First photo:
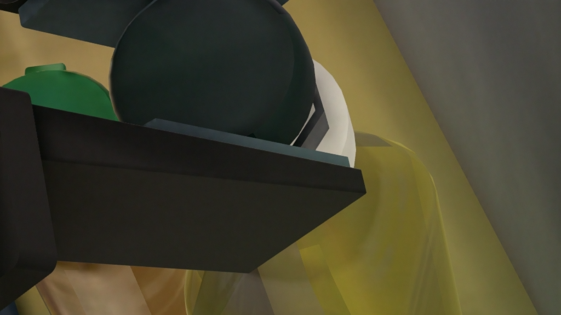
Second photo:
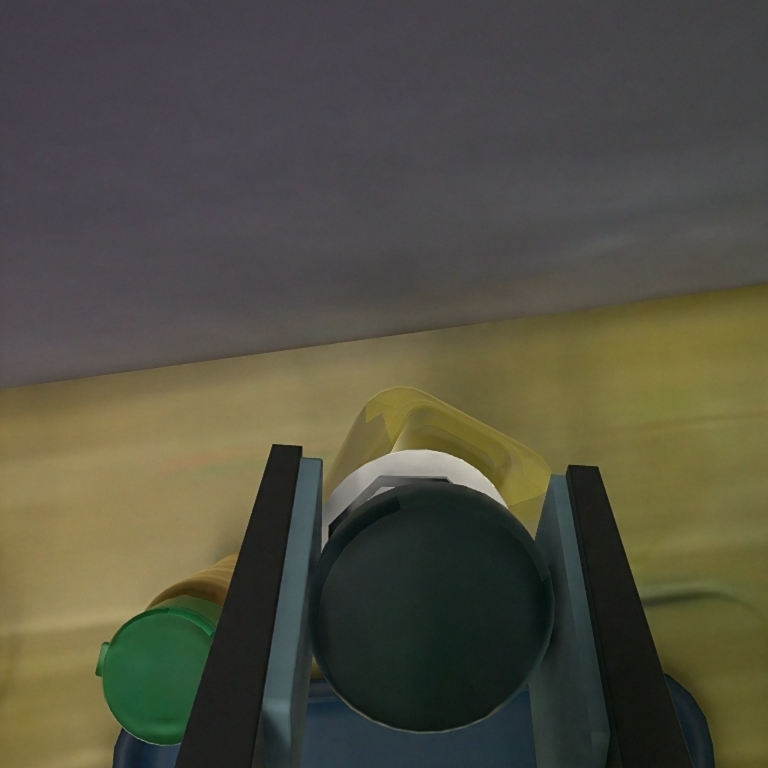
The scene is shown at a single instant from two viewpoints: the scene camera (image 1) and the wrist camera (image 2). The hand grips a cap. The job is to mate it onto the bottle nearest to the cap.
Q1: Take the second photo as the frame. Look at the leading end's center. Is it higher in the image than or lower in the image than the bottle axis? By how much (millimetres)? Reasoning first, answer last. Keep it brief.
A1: Leading end at x=427, y=597, bottle at x=411, y=561
Gap along the axis ≈ 11.6 mm
Pushed straight on, it lands at x=430, y=582
Its miss has a component of 20.2 px down in the image
Scale that way ≈ 6.74 px/mm
Offset = 20.2 / 6.74 = 3.0 mm
Answer: lower, 3.0 mm
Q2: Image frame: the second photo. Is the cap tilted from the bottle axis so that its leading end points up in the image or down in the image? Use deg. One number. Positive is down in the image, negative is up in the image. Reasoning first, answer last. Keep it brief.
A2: Leading end at x=427, y=597
10 mm back along its center line: x=432, y=619
If it were straight, that would be at x=425, y=613
The difference has a component of 6.3 px down in the image
At about 8.11 px/mm, that's 6.3 / 8.11 = 0.8 mm
Its tail end leans asin(0.8 / 10) = 5° that way, so its leading end points up in the image
Answer: -5
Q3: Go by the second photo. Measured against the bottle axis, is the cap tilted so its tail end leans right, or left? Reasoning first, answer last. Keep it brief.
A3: Leading end at x=427, y=597
10 mm back along its center line: x=432, y=619
If it were straight, that would be at x=425, y=613
The difference has a component of 7.2 px right
At about 8.02 px/mm, that's 7.2 / 8.02 = 0.9 mm
Its tail end leans asin(0.9 / 10) = 5° that way, so its leading end points left
Answer: right
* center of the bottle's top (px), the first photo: x=243, y=107
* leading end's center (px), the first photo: x=217, y=89
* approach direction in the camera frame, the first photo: [0.16, 0.50, 0.85]
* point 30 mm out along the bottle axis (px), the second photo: x=396, y=601
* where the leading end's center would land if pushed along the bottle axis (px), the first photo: x=230, y=126
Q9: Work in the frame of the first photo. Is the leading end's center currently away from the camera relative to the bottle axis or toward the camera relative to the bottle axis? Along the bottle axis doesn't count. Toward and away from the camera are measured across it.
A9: toward
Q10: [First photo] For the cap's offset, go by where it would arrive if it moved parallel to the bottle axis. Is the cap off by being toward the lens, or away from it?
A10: Toward the lens, 2.8 mm.
